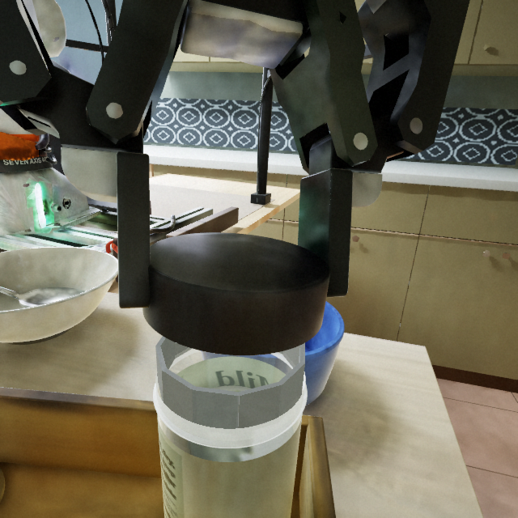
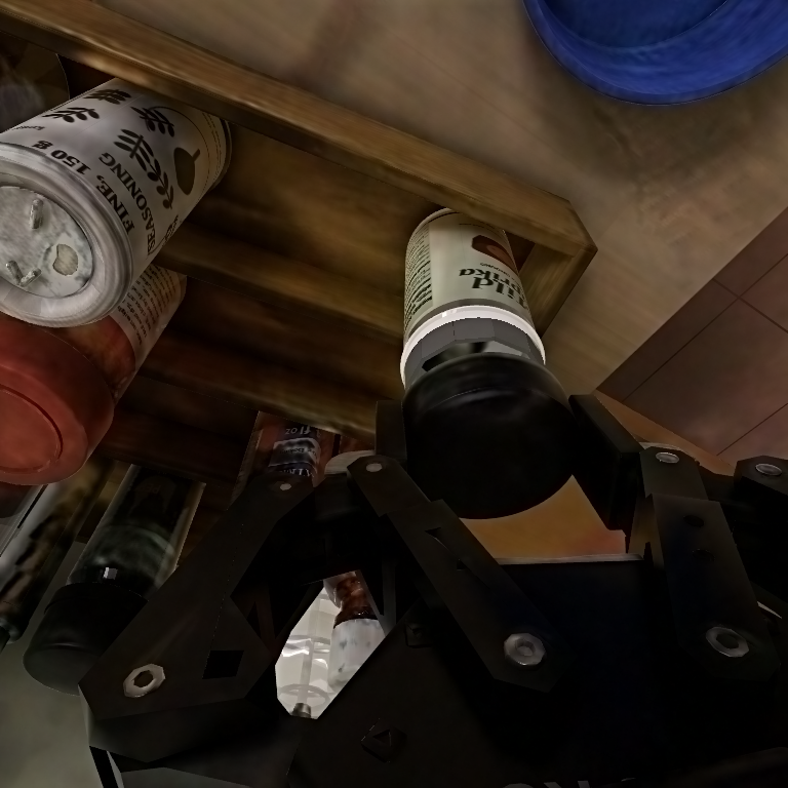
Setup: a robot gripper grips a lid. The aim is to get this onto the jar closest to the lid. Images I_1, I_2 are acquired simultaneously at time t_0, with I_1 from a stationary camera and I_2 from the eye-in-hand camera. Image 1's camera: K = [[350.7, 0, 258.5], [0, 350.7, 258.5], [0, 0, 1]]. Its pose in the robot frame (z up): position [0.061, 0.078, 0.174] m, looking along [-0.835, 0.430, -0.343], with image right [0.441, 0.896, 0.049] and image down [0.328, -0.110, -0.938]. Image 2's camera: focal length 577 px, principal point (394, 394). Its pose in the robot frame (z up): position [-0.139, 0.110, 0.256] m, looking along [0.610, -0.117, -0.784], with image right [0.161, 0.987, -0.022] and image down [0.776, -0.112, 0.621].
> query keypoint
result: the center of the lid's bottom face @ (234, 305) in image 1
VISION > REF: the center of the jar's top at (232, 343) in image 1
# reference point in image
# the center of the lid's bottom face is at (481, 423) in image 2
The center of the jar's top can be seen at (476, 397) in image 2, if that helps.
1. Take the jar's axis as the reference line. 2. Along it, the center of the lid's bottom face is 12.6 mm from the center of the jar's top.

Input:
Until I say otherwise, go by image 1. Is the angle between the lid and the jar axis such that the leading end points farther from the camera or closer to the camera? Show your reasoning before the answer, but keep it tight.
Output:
If it were straight, the lid would be seen about 62° from end-on
It's seen about 64° from end-on
Its tail end leans 64 - 62 = 2° farther from the camera, so its leading end points closer to the camera
Answer: closer

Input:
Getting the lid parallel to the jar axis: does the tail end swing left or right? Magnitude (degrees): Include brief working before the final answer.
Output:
Leading end at (234, 305)
10 mm back along its center line: (237, 274)
If it were straight, that would be at (235, 274)
The difference has a component of 1.9 px right
At about 3.51 px/mm, that's 1.9 / 3.51 = 0.5 mm
Its tail end leans asin(0.5 / 10) = 3° that way, so its leading end points left
Answer: 3 deg left
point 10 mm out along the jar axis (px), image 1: (233, 314)
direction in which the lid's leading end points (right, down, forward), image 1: [-0.10, 0.94, 0.31]
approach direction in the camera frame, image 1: [-0.05, 0.94, 0.34]
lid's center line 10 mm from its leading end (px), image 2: (486, 445)
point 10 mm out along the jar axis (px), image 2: (479, 417)
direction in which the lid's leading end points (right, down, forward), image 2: [-0.04, -0.61, 0.79]
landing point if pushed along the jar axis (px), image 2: (477, 396)
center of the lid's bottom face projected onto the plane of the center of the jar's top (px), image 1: (233, 342)
